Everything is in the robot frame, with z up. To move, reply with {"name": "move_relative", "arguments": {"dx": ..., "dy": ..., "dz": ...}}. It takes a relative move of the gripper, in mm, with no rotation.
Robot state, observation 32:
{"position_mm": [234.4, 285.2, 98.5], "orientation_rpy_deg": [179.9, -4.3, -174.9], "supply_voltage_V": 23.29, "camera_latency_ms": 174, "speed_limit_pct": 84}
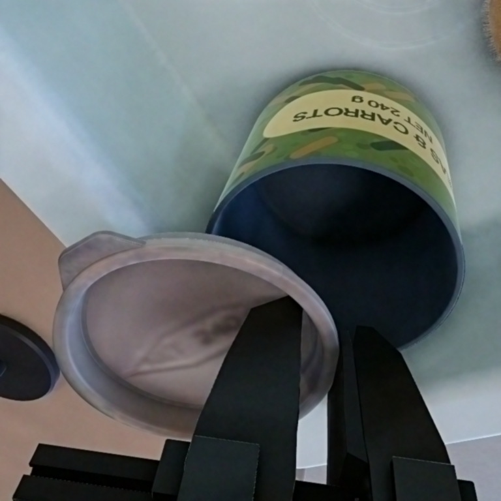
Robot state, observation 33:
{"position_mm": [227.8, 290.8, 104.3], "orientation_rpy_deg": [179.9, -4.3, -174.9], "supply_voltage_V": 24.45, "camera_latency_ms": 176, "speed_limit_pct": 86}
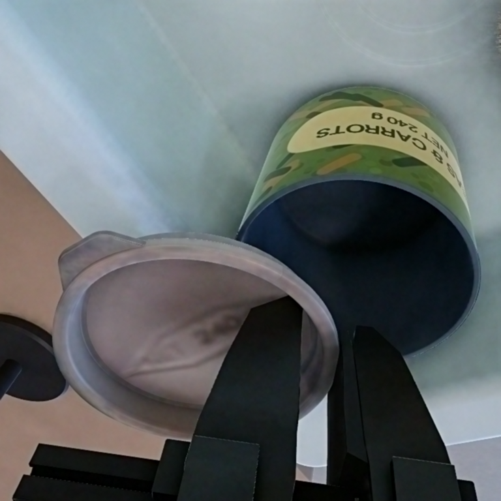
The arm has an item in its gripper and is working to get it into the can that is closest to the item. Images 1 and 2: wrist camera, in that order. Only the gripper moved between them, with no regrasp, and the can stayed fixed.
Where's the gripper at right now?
[227.8, 290.8, 104.3]
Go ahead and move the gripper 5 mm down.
{"name": "move_relative", "arguments": {"dx": 0.0, "dy": 0.0, "dz": -5.0}}
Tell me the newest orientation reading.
[179.9, -4.3, -174.9]
